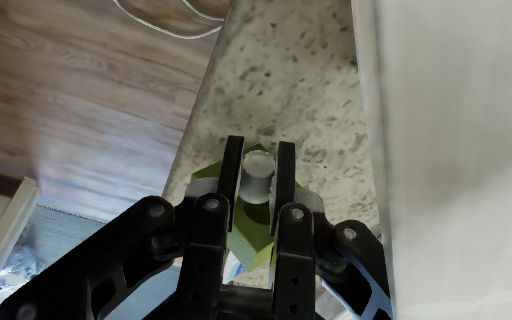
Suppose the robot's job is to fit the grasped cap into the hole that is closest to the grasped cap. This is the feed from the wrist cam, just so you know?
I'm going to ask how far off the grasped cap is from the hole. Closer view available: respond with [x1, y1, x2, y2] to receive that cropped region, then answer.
[190, 150, 330, 290]
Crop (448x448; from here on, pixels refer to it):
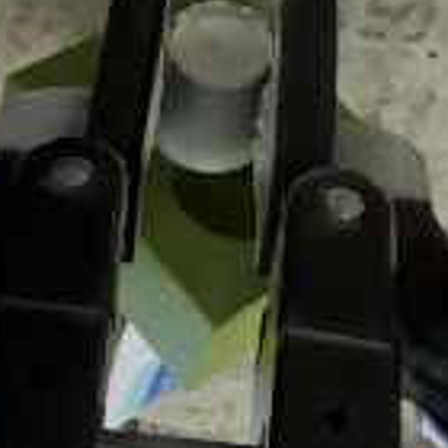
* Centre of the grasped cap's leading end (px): [210, 120]
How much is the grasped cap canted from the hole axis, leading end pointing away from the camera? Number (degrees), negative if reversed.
7
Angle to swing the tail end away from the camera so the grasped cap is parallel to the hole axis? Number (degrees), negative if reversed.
7
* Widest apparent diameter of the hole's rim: 139 px
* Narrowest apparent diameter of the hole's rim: 108 px
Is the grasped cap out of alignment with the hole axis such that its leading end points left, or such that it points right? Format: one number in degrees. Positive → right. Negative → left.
7
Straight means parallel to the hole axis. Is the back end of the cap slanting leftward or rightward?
It slants leftward.
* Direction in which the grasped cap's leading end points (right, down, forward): [-0.08, 0.61, 0.79]
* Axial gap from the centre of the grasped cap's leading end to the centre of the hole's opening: 10 mm
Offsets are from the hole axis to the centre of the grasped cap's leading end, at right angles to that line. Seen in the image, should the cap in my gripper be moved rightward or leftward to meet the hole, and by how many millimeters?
Rightward, 7 mm
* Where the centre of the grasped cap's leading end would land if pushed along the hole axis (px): [194, 161]
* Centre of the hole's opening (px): [236, 181]
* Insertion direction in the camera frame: [-0.23, 0.65, 0.72]
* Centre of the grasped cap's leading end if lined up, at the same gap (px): [253, 141]
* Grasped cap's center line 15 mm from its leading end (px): [218, 58]
